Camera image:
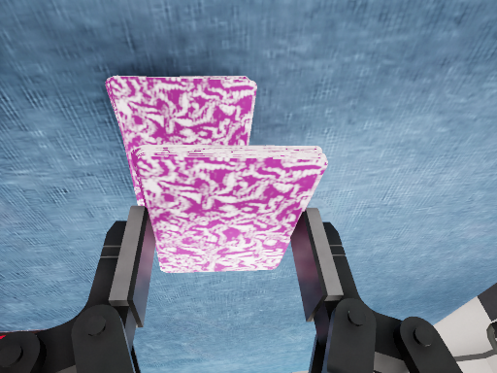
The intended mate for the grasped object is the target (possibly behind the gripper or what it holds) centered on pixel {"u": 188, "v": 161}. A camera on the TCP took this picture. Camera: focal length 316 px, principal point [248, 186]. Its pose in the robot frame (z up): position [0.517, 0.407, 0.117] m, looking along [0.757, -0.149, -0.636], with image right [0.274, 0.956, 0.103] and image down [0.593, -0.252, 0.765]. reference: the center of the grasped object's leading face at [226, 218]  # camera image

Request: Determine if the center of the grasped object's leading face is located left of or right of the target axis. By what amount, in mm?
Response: Right, 16.4 mm
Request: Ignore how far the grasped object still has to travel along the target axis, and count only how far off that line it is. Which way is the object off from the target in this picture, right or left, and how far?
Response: Right, 16.4 mm
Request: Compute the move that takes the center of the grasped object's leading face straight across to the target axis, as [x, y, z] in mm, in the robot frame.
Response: [-0.7, -17.3, 0.0]
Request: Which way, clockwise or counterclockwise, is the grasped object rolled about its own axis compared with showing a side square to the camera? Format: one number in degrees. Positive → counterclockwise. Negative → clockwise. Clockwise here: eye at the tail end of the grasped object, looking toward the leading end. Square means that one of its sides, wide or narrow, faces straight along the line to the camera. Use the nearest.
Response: -4
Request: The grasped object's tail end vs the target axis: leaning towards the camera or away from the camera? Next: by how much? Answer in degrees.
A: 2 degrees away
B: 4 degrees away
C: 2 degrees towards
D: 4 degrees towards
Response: B
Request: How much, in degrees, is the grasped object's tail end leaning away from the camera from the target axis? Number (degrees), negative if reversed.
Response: 4
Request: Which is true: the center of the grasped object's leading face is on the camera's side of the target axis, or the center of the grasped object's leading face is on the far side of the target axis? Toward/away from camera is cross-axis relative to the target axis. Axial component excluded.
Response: Camera's side
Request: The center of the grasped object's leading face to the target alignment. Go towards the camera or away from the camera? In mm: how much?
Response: Away, 5.6 mm
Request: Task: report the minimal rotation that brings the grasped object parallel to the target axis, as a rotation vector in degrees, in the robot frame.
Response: [-2, -3, 0]
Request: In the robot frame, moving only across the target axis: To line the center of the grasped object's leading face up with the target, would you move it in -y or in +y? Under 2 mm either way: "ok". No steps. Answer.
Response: -y
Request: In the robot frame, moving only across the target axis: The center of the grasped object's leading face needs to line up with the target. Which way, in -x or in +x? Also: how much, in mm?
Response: -x, 0.7 mm
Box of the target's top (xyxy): [104, 76, 256, 215]
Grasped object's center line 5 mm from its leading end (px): [227, 229]
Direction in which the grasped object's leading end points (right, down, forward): [-0.08, -0.80, 0.59]
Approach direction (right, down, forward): [-0.10, -0.76, 0.64]
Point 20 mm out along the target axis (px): [187, 193]
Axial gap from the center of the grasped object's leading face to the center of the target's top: 38.5 mm
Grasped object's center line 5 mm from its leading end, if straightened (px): [227, 229]
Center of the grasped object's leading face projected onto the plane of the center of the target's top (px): [221, 153]
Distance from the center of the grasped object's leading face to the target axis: 17.3 mm
